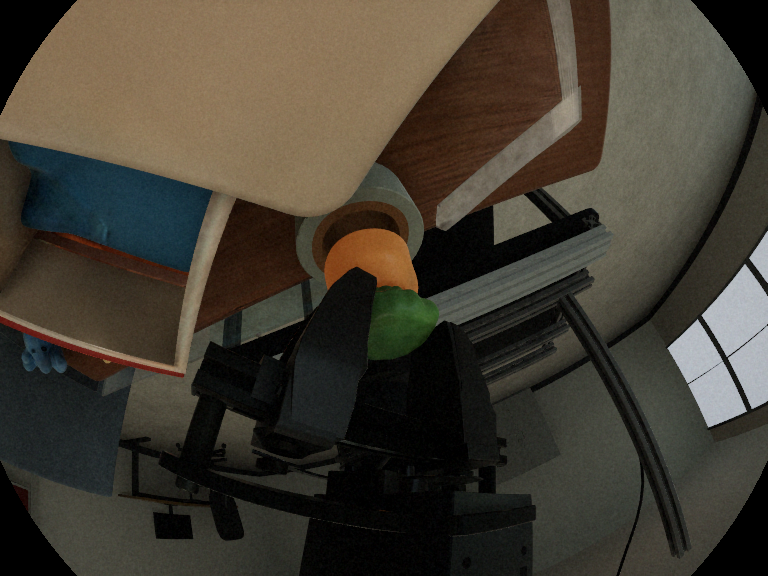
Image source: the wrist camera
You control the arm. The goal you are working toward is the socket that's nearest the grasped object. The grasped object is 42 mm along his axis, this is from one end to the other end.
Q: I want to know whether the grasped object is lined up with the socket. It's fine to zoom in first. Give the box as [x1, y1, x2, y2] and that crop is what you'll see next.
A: [210, 130, 490, 410]
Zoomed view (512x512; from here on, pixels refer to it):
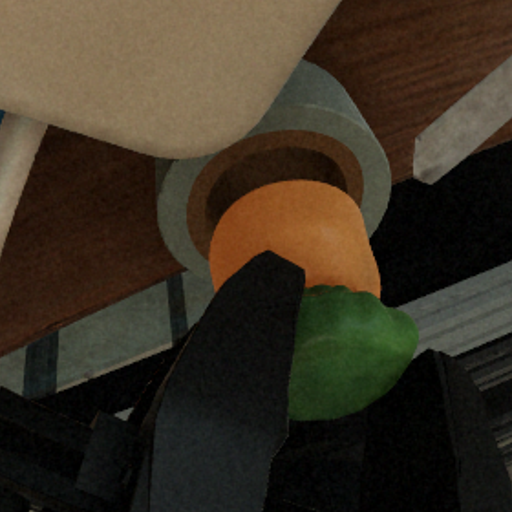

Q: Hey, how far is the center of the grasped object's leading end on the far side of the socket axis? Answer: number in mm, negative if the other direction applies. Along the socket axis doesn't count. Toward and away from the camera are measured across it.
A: -8

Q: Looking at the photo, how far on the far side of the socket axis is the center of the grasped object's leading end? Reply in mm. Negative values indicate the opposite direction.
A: -8

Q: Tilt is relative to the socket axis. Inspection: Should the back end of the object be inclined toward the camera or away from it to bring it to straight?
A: The back end should be inclined 9.3° away from the camera.

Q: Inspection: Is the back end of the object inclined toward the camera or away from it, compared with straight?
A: The back end is inclined 9.3° toward the camera.
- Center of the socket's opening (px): (278, 210)
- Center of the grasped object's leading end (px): (289, 250)
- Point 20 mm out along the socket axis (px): (294, 260)
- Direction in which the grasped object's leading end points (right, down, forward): [-0.23, -0.62, 0.75]
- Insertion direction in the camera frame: [-0.25, -0.73, 0.63]
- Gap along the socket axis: 24 mm
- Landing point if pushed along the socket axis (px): (270, 189)
